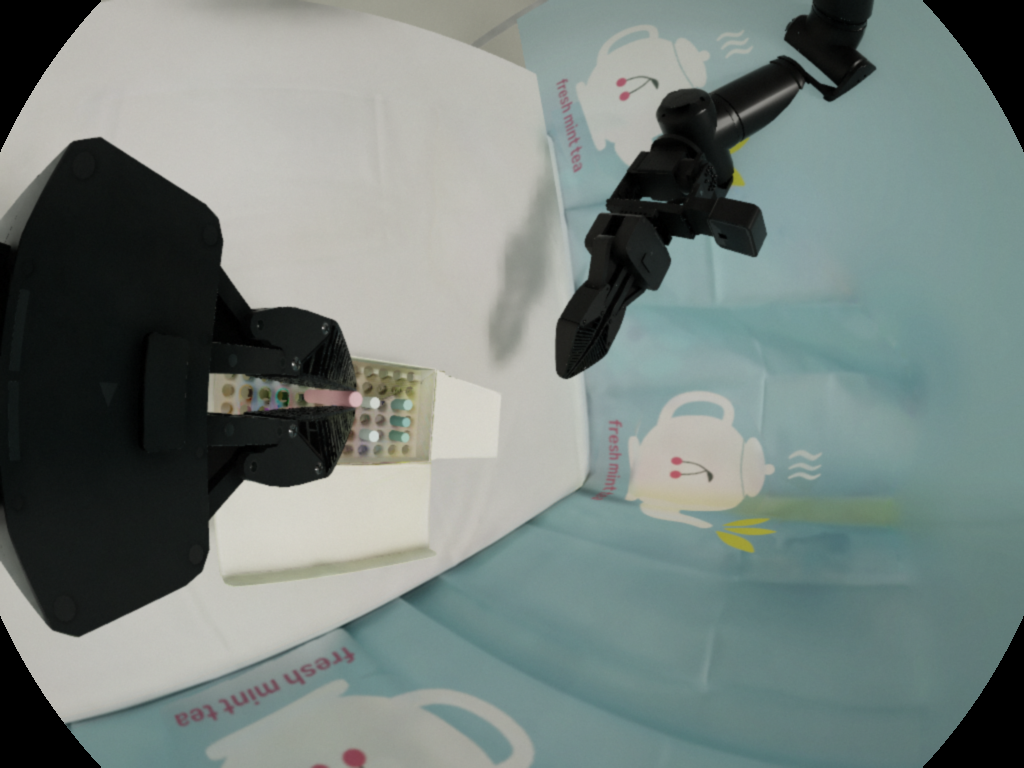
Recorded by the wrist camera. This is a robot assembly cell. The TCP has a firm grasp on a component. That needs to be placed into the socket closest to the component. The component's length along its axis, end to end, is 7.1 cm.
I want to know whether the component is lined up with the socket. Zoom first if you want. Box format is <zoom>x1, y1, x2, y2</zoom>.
<zoom>260, 340, 360, 440</zoom>
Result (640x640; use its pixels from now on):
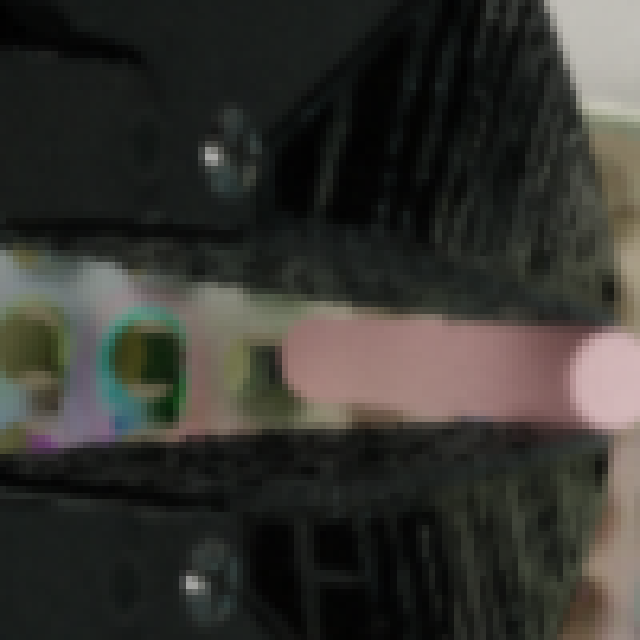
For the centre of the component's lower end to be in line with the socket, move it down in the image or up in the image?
Down
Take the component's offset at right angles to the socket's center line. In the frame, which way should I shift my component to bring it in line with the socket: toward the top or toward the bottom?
bottom
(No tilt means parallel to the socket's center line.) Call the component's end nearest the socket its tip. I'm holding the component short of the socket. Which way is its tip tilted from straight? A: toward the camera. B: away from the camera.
A
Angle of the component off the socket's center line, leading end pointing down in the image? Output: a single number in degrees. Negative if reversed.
0
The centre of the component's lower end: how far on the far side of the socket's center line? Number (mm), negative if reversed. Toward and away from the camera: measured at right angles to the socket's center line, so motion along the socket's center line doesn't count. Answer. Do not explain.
-2.5
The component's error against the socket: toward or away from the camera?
Toward
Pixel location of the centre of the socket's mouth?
[260, 369]
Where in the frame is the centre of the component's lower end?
[317, 358]
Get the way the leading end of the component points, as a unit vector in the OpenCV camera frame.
[-0.76, 0.00, 0.65]
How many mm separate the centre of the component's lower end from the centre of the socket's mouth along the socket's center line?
Unclear from this far: about 16 to 46 mm. A closer look would settle it.
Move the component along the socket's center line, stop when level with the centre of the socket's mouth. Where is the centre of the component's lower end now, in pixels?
[241, 351]
